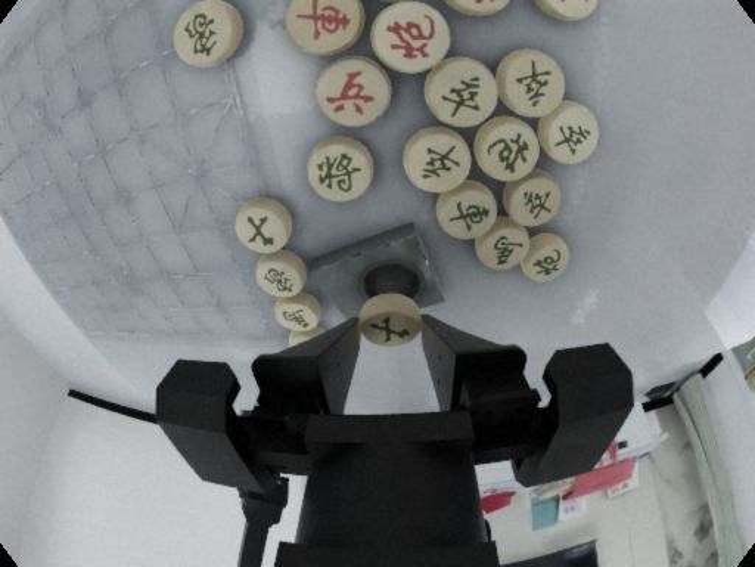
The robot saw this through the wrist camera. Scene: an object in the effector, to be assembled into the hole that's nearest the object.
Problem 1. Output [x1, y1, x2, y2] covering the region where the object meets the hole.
[340, 200, 490, 350]
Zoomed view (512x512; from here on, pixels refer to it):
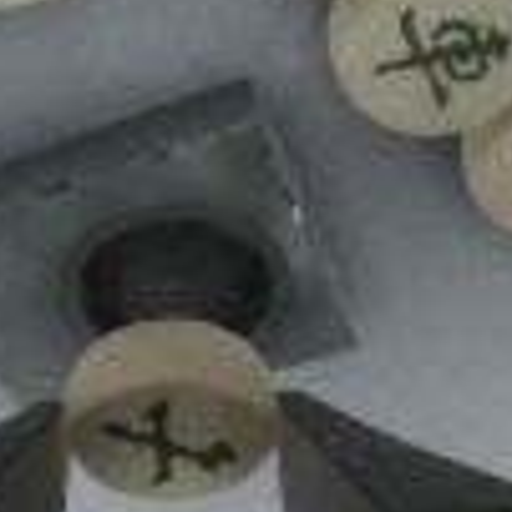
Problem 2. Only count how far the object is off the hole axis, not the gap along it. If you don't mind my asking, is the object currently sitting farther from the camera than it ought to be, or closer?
closer
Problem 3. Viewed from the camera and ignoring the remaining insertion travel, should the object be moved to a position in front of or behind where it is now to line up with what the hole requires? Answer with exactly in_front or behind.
behind
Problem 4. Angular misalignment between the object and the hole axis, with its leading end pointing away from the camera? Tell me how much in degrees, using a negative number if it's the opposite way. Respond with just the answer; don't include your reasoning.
-1
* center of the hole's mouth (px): (175, 294)
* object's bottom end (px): (170, 385)
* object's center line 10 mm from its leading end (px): (171, 430)
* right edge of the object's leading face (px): (270, 384)
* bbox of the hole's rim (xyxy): [77, 219, 272, 359]
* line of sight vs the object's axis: 49 degrees
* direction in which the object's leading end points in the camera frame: [0.02, -0.70, 0.72]
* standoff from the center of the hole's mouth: 28.6 mm
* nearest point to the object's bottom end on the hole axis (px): (176, 404)
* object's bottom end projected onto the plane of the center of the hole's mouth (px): (170, 275)
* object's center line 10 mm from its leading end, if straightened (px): (170, 429)
